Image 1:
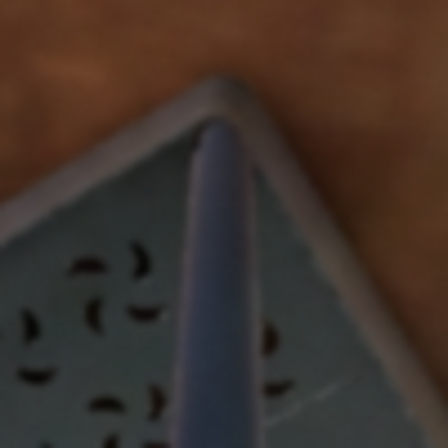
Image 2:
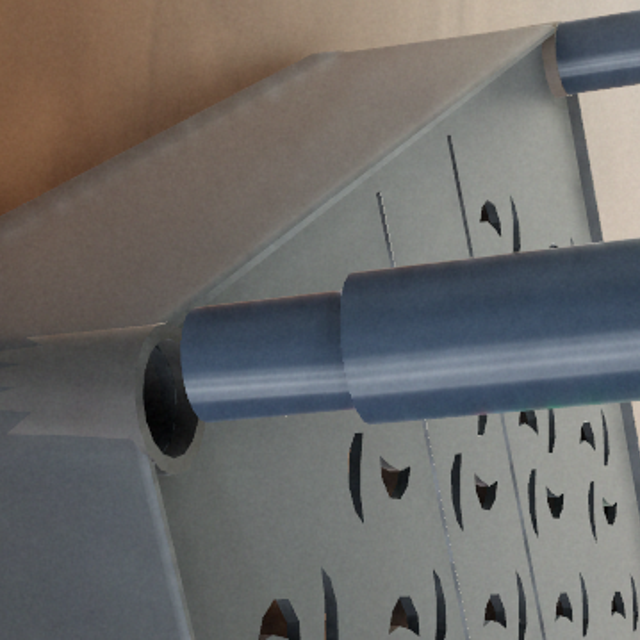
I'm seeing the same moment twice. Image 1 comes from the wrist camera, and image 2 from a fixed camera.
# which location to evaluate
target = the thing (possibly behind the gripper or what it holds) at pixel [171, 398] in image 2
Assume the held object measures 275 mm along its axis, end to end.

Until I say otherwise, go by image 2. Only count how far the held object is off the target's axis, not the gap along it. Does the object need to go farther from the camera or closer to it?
Farther from the camera, by 1 mm.
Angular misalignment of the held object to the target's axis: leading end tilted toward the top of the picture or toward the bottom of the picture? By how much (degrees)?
Down, 2°
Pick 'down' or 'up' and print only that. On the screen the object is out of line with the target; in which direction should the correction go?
down
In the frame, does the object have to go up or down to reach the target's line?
It has to go down in the frame.
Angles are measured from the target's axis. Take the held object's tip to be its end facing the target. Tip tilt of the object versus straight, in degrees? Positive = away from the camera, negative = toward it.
-6°
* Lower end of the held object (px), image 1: (222, 143)
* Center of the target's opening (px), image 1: (212, 145)
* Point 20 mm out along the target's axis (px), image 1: (207, 161)
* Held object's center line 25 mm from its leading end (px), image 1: (222, 173)
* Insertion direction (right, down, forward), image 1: [0.09, -0.34, 0.94]
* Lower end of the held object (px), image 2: (202, 364)
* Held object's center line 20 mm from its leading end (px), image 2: (380, 345)
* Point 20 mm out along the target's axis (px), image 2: (339, 387)
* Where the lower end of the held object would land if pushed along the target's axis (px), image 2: (165, 367)
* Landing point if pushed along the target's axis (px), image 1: (223, 139)
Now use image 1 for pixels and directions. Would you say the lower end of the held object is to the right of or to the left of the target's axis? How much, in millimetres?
Right, 3 mm
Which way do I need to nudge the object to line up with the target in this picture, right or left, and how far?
Left, 3 mm
